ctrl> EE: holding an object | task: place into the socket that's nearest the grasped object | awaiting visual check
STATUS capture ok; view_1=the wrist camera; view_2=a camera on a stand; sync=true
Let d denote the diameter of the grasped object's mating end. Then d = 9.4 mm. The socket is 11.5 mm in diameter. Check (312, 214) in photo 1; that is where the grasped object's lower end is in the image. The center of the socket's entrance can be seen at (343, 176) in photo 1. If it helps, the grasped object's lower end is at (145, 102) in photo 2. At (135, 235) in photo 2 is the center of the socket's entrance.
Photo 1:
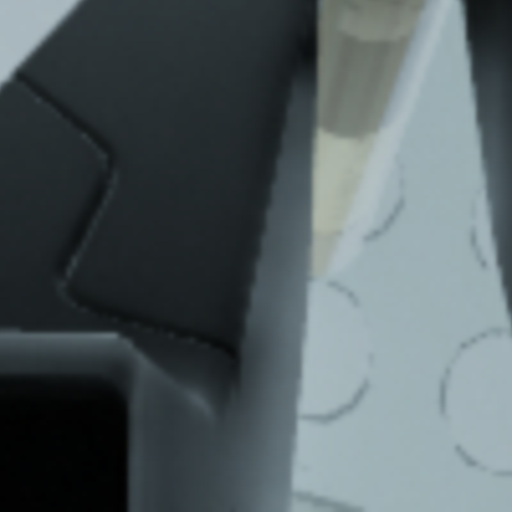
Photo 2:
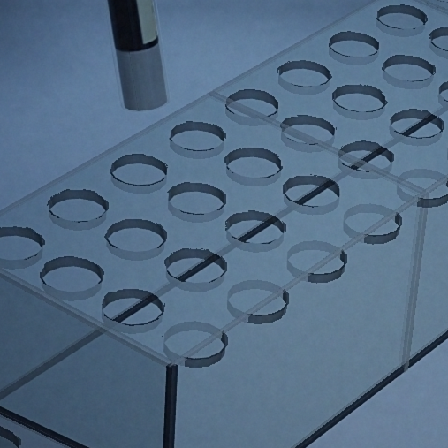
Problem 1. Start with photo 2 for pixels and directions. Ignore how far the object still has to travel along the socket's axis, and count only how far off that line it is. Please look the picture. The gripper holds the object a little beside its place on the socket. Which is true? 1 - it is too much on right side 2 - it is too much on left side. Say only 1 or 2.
1

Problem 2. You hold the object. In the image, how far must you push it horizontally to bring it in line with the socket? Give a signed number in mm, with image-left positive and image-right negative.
+1 mm

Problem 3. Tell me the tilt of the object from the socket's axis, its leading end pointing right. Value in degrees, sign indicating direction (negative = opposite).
9.4

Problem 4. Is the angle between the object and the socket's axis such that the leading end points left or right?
right

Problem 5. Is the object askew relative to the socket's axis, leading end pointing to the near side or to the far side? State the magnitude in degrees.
8.9 degrees to the near side

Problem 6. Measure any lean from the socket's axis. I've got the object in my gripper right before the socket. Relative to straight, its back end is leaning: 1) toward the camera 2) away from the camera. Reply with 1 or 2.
2

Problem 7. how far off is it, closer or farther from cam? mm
closer, 4 mm

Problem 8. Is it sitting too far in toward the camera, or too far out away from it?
Too far in toward the camera
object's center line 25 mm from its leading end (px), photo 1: (332, 134)
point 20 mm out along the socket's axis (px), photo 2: (137, 150)
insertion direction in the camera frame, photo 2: [-0.07, 0.80, 0.60]
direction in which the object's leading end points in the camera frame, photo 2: [0.10, 0.87, 0.48]
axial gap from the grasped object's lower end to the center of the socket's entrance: 3.4 cm
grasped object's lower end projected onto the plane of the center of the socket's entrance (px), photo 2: (142, 248)
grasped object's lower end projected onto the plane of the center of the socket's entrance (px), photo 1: (311, 212)

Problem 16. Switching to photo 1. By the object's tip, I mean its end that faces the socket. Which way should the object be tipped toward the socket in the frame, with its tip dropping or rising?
rising

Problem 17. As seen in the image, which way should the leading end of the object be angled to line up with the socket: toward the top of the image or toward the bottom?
top
